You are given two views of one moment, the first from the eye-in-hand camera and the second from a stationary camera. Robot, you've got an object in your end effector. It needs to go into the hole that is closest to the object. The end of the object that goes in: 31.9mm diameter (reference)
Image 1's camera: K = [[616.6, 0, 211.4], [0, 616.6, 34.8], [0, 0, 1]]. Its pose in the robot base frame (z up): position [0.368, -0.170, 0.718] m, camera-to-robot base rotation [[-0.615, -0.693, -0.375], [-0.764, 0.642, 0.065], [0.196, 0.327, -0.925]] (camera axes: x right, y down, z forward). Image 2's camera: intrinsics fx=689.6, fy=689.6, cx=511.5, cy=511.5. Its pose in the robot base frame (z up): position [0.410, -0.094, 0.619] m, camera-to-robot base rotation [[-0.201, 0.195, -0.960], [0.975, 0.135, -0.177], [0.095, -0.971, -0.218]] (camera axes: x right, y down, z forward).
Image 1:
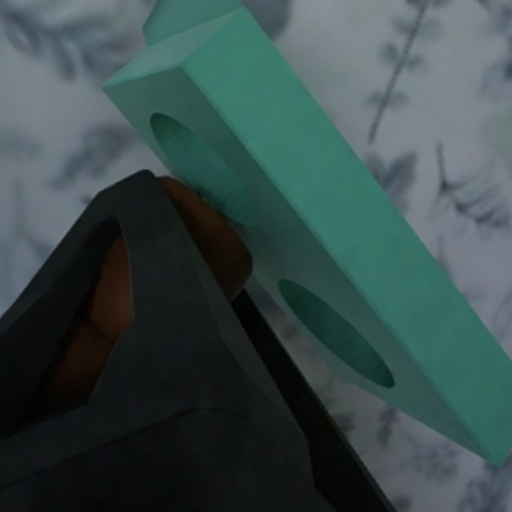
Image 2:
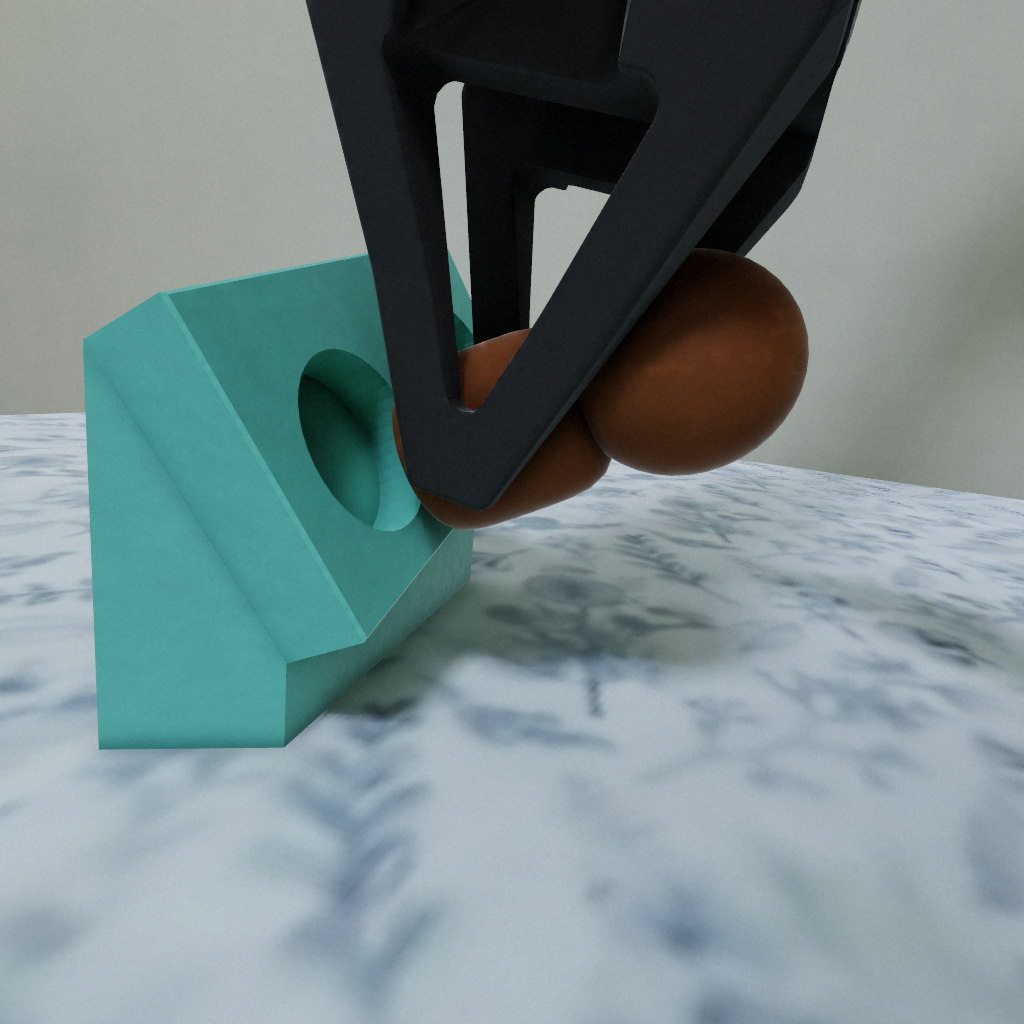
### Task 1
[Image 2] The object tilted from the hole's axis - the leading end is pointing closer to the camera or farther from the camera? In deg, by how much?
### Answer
closer, 2°
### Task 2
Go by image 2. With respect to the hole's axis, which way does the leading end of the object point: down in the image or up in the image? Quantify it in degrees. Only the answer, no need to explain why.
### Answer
up, 1°
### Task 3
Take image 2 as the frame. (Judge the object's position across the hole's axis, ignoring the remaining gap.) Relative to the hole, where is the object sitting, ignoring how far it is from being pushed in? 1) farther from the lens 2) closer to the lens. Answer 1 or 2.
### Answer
1
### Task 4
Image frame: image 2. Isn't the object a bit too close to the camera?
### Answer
No
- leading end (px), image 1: [207, 219]
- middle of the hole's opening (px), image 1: [201, 170]
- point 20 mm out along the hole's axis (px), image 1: [134, 237]
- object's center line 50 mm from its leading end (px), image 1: [39, 405]
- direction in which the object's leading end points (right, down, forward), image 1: [0.67, -0.64, 0.38]
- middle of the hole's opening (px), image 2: [367, 439]
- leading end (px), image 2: [435, 454]
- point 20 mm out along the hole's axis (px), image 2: [465, 398]
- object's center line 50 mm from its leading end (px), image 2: [696, 361]
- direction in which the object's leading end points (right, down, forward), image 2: [-0.89, 0.27, 0.36]
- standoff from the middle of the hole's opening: 3.8 mm
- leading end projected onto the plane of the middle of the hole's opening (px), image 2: [418, 460]
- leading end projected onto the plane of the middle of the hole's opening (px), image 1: [218, 207]
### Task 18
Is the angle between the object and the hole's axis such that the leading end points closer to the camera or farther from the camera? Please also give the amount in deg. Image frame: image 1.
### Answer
closer, 2°
